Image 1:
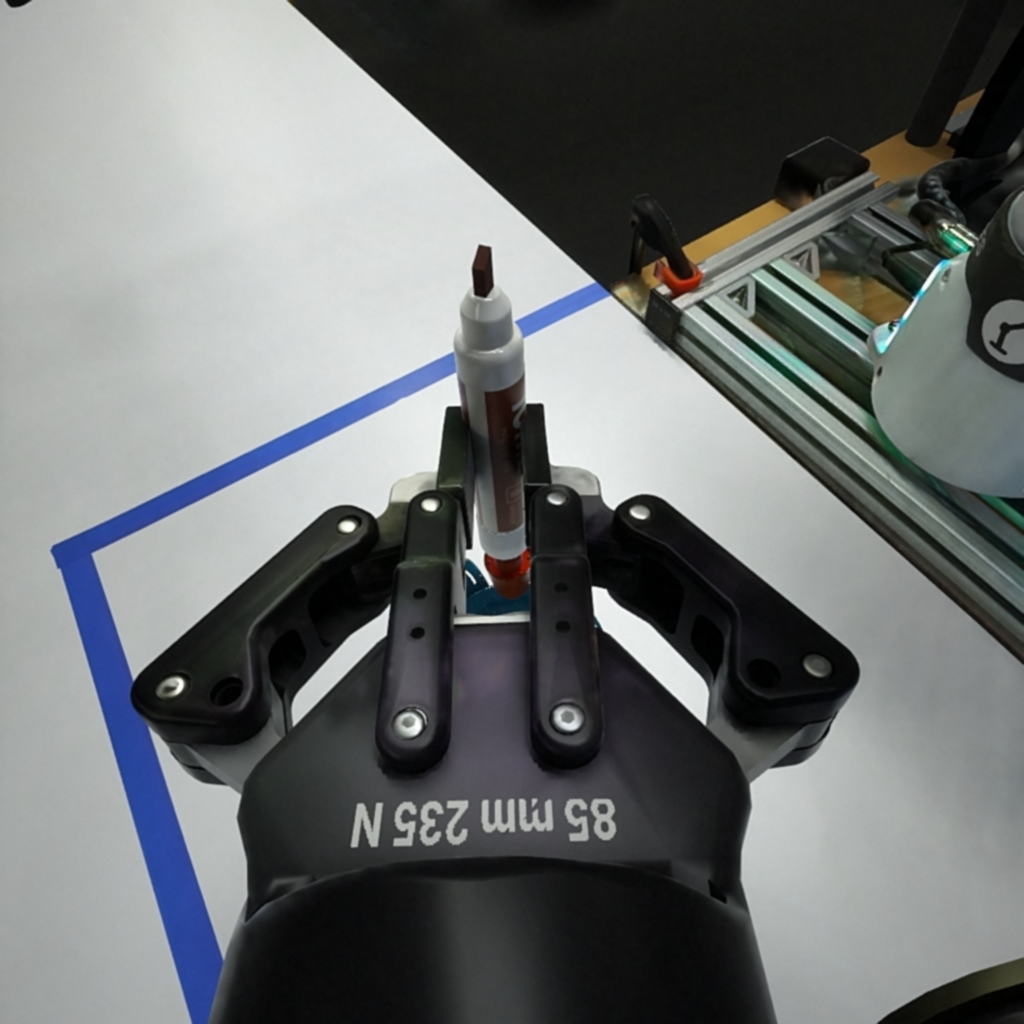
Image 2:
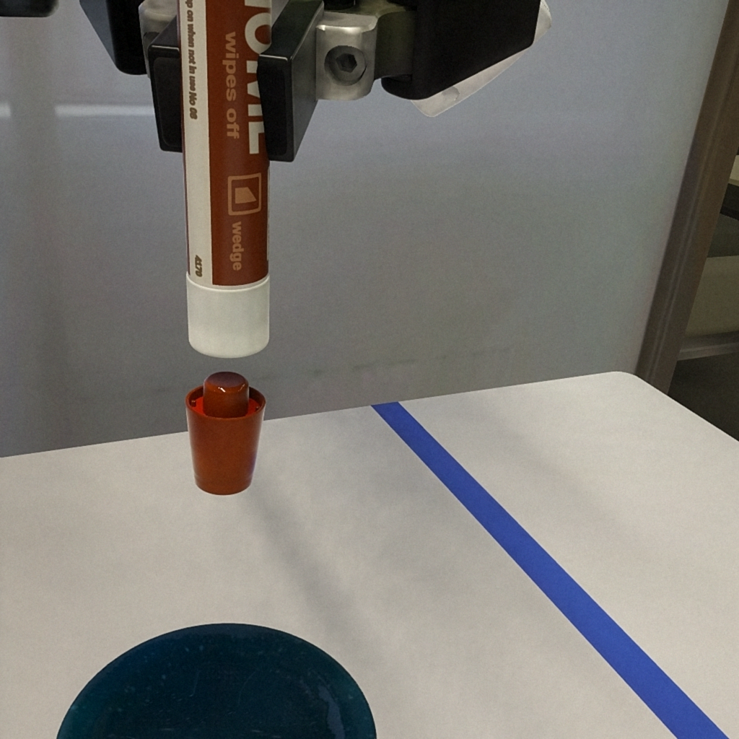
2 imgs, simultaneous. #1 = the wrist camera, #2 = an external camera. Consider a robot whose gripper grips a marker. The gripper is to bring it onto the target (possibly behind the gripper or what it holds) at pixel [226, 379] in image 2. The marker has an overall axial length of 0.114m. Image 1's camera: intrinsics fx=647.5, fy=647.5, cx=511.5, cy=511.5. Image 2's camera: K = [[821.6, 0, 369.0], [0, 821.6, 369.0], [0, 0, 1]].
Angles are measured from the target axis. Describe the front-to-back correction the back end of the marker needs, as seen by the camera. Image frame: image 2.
Leaning away from the camera
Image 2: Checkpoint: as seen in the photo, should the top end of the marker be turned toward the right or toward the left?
right
